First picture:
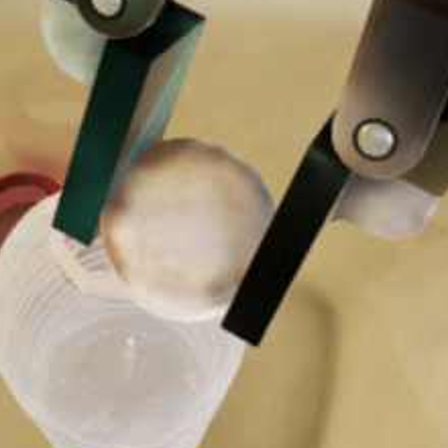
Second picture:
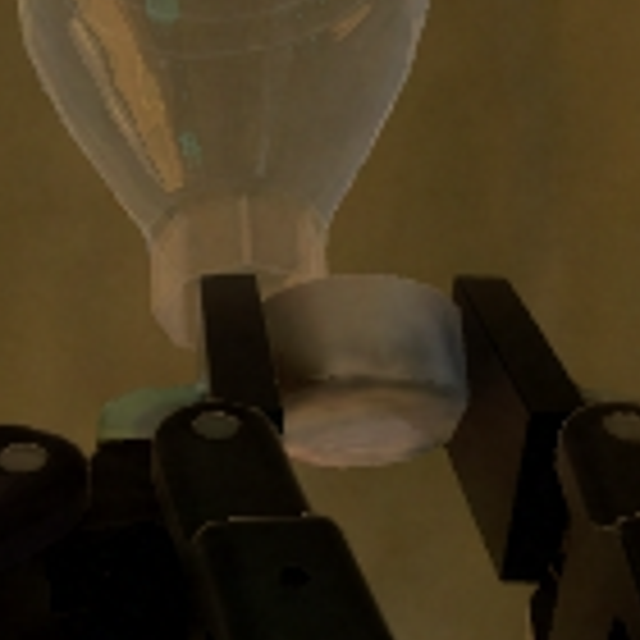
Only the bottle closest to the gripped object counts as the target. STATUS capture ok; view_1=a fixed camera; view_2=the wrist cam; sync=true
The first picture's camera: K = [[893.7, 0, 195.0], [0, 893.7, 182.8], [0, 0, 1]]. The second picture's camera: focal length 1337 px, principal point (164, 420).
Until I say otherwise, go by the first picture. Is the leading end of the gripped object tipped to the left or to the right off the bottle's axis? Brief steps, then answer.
Leading end at (187, 241)
10 mm back along its center line: (188, 224)
If it were straight, that would be at (191, 220)
The difference has a component of 2.9 px to the left
At about 6.18 px/mm, that's 2.9 / 6.18 = 0.5 mm
Its tail end leans asin(0.5 / 10) = 3° that way, so its leading end points to the right
Final answer: Right
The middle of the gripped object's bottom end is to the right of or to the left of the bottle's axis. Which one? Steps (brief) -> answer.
Leading end at (187, 241), bottle at (113, 222)
Gap along the axis ≈ 3.7 mm
Pushed straight on, it lands at (186, 249)
Its miss has a component of 74.3 px to the right
Scale that way ≈ 5.68 px/mm
Offset = 74.3 / 5.68 = 13.1 mm
Final answer: Right
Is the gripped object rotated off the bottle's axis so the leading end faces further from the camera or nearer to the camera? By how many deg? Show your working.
If it were straight, the gripped object would be seen about 20° from end-on
It's seen about 17° from end-on
Its tail end leans 20 - 17 = 3° nearer to the camera, so its leading end points further from the camera
Final answer: 3° further
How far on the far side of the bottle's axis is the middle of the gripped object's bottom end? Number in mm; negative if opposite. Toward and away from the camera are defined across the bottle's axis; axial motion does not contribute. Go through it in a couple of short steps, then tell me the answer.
The first picture: leading end at (187, 241), bottle at (113, 222)
The second picture: leading end at (350, 326), bottle at (240, 312)
Let g be the gap along the axis, d the offset away from the first picture's camera, and s the offset to the right in the first picture
s ≈ 13.1 mm
In the first picture it looks -4.1 mm out along the axis: 0.36 g + 0.93 d - 0.11 s = -4.1
In the second picture it looks 2.6 mm out along the axis: 0.84 g - 0.51 d - 0.21 s = 2.6
Solving: g = 3.8 mm, d = -4.3 mm
Final answer: -4.3
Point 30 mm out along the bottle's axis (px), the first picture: (109, 148)
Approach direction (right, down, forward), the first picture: [-0.06, 0.40, 0.91]
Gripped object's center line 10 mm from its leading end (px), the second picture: (354, 397)
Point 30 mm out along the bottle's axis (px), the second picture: (252, 523)
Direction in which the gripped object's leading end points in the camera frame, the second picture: [0.00, -0.91, 0.42]
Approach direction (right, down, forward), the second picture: [-0.02, -0.88, 0.48]
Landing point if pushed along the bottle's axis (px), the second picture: (347, 302)
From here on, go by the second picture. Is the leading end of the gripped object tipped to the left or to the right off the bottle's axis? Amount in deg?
1° right
